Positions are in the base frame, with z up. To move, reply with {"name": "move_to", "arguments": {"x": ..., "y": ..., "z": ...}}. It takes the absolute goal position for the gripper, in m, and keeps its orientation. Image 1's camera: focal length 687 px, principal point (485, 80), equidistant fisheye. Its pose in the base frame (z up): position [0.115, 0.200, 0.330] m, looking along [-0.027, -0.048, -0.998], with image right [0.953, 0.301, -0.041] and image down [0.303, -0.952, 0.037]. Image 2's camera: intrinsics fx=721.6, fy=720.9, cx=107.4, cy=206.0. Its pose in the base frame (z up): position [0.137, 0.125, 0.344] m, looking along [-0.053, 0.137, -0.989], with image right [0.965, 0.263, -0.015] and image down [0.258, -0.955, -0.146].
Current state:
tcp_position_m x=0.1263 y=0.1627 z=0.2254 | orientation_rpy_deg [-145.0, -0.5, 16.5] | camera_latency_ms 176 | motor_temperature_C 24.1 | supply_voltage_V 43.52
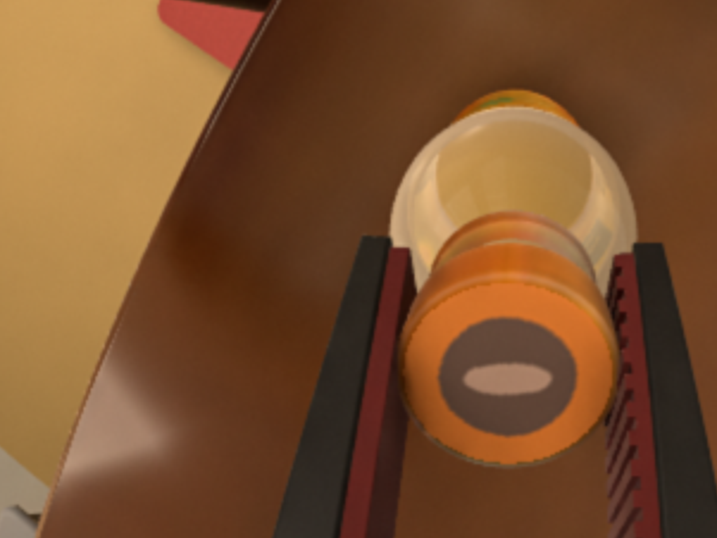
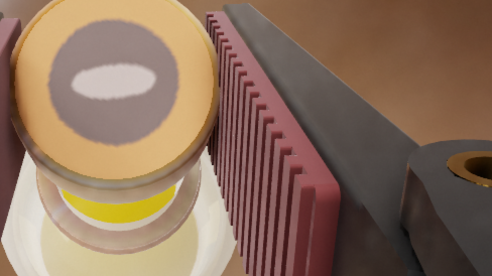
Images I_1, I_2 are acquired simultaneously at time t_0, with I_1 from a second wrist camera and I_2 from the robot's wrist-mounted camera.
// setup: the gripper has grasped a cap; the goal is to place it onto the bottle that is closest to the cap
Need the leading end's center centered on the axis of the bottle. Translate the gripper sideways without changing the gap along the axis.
{"name": "move_to", "arguments": {"x": 0.1279, "y": 0.1588, "z": 0.2254}}
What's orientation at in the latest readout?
[-145.0, -0.5, 16.5]
